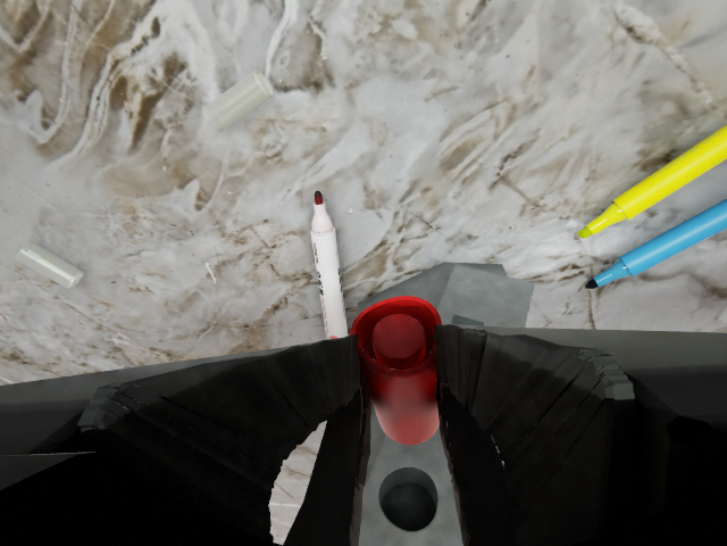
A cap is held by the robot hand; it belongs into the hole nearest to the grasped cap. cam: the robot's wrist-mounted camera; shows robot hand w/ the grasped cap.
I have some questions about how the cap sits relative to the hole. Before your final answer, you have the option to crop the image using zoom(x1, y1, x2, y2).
zoom(180, 186, 540, 546)
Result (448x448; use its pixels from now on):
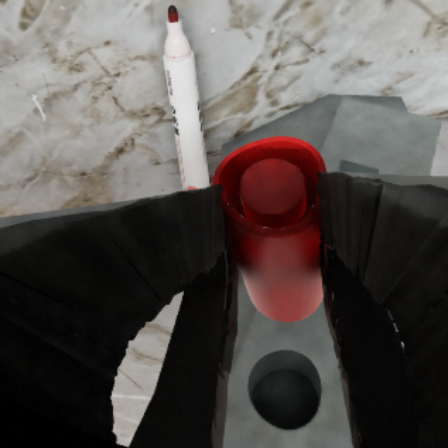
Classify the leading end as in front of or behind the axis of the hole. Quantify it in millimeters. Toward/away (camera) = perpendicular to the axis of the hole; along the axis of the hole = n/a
0 mm
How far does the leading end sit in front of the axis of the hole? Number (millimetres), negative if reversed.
0
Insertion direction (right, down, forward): [0.08, 0.71, 0.71]
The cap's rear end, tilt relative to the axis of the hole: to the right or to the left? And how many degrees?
3° left
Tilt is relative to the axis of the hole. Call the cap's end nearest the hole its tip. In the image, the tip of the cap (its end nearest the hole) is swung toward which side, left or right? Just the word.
right
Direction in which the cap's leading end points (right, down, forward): [0.14, 0.64, 0.75]
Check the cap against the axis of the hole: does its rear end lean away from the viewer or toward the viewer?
Toward
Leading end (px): x=286, y=282
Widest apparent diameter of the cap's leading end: 78 px
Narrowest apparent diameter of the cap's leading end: 76 px
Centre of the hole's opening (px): x=285, y=387
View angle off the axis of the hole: 17°
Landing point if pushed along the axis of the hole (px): x=285, y=388
